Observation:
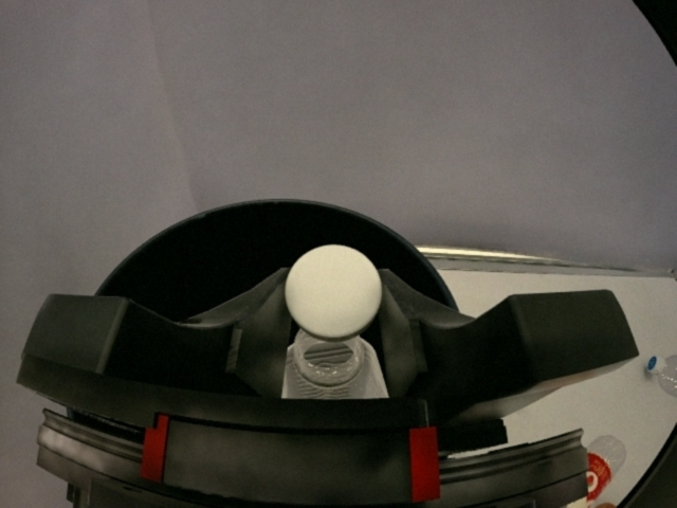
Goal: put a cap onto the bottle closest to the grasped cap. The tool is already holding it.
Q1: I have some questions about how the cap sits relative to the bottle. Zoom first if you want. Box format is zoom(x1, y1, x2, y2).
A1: zoom(250, 240, 430, 420)
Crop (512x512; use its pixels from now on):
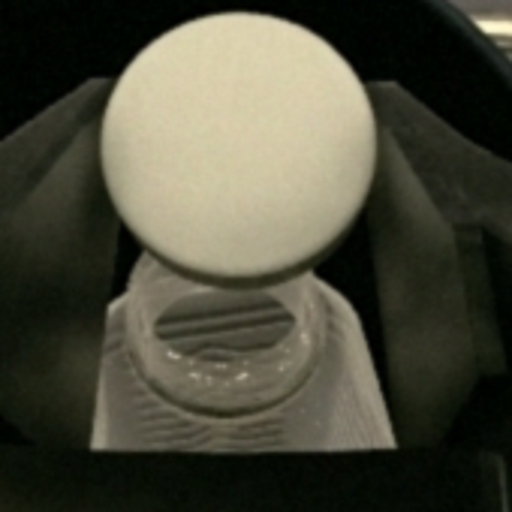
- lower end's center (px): (240,161)
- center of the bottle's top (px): (222,286)
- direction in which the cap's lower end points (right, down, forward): [0.01, 0.39, 0.92]
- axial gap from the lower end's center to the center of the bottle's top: 40.1 mm
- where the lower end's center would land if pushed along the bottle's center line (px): (243,294)

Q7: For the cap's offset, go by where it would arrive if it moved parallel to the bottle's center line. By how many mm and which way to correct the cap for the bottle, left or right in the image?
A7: 3.9 mm left

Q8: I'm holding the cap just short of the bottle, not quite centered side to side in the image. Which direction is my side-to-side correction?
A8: Leftward.

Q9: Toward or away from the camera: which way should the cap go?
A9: Away from the camera

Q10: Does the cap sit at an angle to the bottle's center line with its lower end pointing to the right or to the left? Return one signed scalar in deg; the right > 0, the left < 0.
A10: 2

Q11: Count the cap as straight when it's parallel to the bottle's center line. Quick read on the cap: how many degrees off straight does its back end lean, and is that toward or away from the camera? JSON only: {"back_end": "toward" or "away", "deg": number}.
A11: {"back_end": "toward", "deg": 23}

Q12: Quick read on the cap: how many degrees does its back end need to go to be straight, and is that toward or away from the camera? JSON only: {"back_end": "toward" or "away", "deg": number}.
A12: {"back_end": "away", "deg": 23}
